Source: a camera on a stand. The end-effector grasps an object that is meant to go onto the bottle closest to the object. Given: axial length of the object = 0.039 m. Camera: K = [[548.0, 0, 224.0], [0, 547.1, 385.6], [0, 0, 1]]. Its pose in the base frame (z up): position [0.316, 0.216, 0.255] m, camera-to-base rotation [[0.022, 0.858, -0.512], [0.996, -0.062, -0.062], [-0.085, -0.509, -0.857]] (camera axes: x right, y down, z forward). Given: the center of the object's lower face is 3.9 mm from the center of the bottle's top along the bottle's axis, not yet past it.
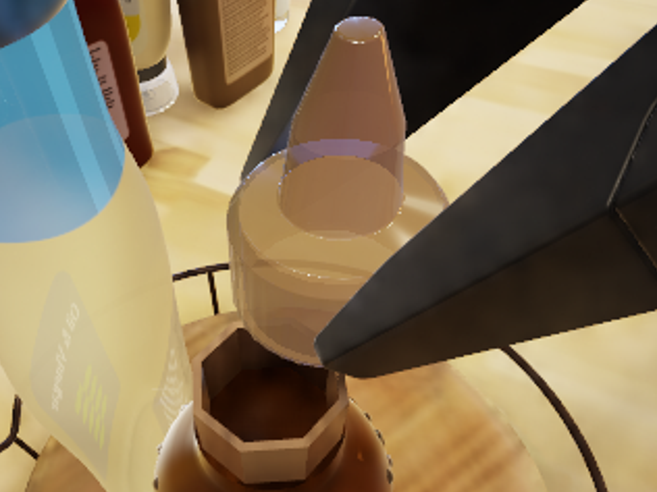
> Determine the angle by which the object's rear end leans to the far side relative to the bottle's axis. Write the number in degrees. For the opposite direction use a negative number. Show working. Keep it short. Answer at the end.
If it were straight, the object would be seen about 41° from end-on
It's seen about 41° from end-on
Its rear end leans 41 - 41 = 0°
Answer: 0

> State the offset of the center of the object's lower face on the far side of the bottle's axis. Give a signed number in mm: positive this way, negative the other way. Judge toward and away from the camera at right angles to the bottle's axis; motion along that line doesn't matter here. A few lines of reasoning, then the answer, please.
Lower end at [328, 289], bottle at [267, 379]
Gap along the axis ≈ 3.9 mm
Pushed straight on, it lands at [326, 304]
Its miss has a component of 77.3 px to the far side
Scale that way ≈ 5.14 px/mm
Offset = 77.3 / 5.14 = 15.0 mm
Answer: +15.0

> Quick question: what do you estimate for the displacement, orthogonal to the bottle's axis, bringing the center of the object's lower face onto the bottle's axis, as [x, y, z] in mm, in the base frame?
[13.8, -10.5, 0.0]

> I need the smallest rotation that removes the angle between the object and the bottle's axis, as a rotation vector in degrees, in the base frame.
[0, 0, 0]

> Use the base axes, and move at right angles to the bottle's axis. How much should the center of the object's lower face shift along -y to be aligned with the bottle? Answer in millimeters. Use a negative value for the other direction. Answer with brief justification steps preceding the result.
Move right ≈ -8.5 mm, along [0.13, 0.99, 0.00]
Move to the far side ≈ -15.0 mm, along [-0.99, 0.13, 0.00]
y: -8.5 × 0.99 + -15.0 × 0.13 = -10.4 mm
Answer: +10.4

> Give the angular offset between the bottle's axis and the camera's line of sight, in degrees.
31°

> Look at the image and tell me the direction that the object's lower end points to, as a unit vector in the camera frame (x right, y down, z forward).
[0.08, 0.51, 0.85]

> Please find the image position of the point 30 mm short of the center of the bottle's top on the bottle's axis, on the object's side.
[263, 233]

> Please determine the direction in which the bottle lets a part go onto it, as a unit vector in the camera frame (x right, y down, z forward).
[0.08, 0.51, 0.86]

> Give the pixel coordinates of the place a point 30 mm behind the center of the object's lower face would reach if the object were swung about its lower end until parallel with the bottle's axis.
[348, 112]

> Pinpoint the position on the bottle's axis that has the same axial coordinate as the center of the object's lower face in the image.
[267, 366]
